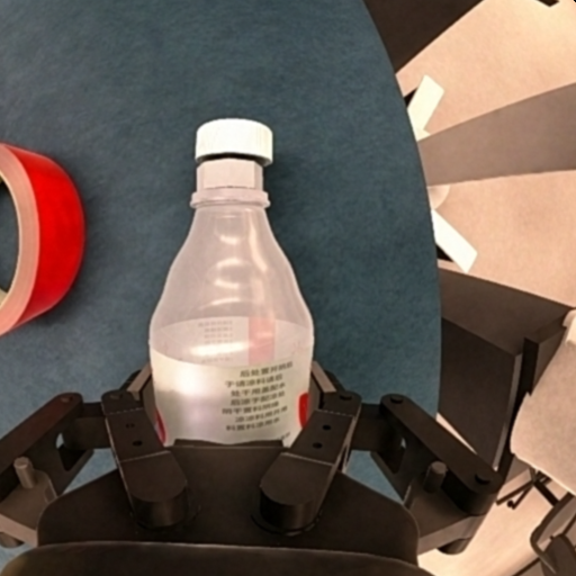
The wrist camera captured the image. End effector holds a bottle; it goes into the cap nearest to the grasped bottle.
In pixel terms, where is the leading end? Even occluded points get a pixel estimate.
[229, 167]
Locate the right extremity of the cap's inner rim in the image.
[267, 162]
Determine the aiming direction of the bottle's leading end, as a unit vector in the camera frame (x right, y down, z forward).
[-0.01, -0.99, -0.17]
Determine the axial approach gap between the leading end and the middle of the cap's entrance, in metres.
0.003
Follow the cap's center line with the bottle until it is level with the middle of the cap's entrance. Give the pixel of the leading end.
[229, 159]
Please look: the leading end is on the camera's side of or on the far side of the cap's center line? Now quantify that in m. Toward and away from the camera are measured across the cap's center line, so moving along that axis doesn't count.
Hard to tell from this view: somewhere between 0.009 m to the camera's side and 0.001 m to the far side. A closer look or another angle would help.
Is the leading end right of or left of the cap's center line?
left
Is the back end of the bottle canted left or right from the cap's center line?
right
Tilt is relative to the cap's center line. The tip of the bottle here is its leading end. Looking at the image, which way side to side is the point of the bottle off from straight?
Left
